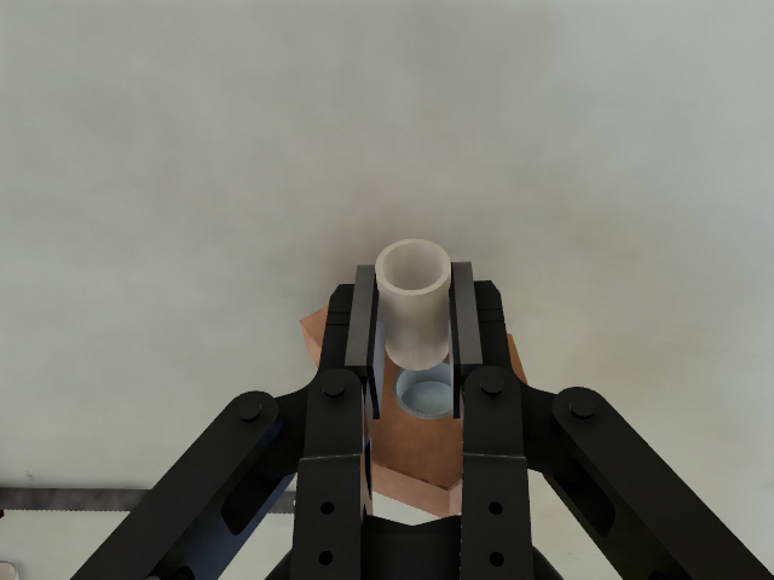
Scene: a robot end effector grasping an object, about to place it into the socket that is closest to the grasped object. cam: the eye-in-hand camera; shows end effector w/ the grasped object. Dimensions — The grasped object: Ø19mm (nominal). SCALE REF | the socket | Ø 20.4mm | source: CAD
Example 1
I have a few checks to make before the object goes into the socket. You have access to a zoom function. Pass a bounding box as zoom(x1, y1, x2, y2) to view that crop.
zoom(300, 150, 610, 460)
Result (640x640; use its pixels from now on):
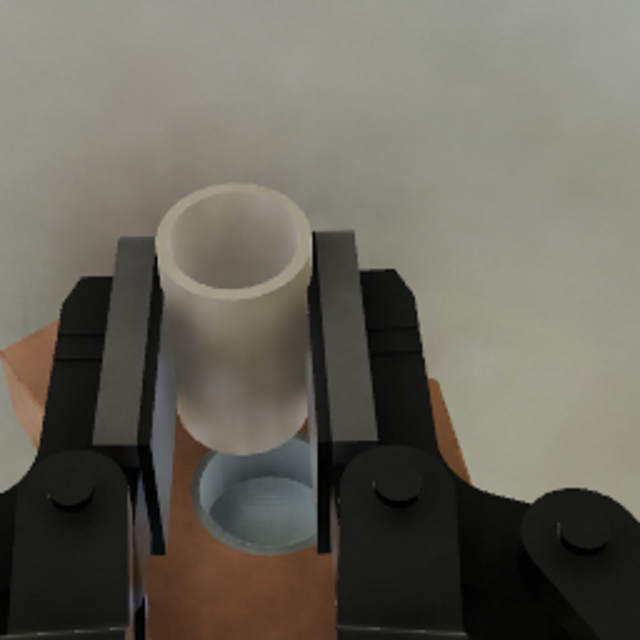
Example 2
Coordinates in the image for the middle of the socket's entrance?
(268, 488)
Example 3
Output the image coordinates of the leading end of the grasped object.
(243, 397)
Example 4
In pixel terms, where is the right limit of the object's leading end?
(311, 395)
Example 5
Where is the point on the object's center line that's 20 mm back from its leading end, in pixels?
(237, 310)
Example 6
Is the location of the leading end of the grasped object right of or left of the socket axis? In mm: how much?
3.1 mm left
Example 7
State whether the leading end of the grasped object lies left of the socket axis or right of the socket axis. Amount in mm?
3.1 mm left
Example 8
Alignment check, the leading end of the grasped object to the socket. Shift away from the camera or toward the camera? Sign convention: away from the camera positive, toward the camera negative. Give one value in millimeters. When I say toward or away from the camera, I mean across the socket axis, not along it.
-5.2
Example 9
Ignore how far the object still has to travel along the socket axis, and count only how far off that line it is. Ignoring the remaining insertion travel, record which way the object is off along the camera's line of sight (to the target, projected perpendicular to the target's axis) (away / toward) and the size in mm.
Away, 5.2 mm
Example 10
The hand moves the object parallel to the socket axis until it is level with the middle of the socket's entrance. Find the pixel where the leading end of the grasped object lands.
(246, 461)
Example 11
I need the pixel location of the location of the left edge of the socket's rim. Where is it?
(199, 491)
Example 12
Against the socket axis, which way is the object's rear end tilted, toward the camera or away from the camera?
Toward
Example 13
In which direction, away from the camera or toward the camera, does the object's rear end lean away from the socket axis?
Toward
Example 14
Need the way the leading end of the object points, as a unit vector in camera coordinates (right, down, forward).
[0.07, 0.64, 0.77]
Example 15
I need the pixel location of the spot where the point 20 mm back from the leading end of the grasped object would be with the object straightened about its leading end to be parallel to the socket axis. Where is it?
(238, 300)
